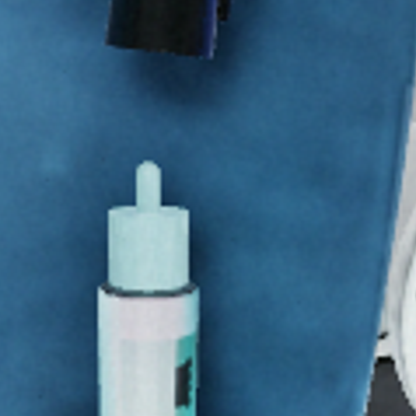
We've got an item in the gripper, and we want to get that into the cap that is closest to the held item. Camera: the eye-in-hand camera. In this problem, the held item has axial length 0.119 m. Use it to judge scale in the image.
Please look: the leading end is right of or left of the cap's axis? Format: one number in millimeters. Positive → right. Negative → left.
0.5
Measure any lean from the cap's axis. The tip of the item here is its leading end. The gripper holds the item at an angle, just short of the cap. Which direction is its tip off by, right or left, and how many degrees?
Left, 7 degrees
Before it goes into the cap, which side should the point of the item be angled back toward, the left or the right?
It should be angled back toward the right.
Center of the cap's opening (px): (158, 52)
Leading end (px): (148, 161)
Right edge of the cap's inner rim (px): (204, 58)
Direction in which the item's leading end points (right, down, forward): [-0.01, -0.93, -0.36]
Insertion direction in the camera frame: [0.11, -0.92, -0.38]
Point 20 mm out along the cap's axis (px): (142, 181)
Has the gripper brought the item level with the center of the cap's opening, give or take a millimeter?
No
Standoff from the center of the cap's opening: 17.2 mm
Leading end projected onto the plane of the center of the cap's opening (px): (161, 52)
